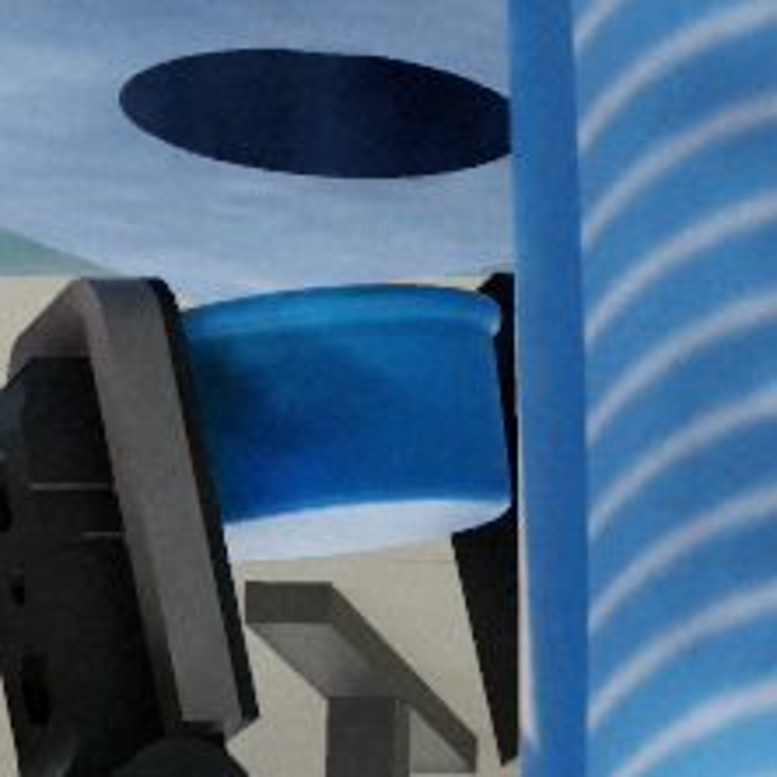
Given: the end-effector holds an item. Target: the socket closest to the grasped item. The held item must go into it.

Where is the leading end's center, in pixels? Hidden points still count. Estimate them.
(304, 318)

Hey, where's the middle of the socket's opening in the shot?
(325, 116)

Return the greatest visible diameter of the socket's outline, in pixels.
412

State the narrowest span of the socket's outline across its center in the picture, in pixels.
127

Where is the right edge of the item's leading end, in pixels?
(501, 298)

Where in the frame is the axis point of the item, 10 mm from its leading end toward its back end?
(322, 440)

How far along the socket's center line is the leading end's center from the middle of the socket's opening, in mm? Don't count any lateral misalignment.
16 mm

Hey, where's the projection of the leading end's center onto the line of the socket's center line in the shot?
(321, 312)

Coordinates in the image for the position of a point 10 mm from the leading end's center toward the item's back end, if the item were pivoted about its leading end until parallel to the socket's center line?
(301, 439)

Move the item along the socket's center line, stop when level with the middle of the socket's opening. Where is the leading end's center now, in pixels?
(309, 124)

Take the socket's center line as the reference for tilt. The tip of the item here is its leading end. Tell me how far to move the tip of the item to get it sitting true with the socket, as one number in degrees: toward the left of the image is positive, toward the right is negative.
-10°

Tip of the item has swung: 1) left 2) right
1

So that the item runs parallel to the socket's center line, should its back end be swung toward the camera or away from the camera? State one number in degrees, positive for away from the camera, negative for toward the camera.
-4

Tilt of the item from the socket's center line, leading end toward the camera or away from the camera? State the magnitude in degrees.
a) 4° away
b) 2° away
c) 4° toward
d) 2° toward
c

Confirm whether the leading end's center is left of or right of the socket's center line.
left

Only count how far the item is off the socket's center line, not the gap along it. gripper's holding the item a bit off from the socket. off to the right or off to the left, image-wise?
to the left
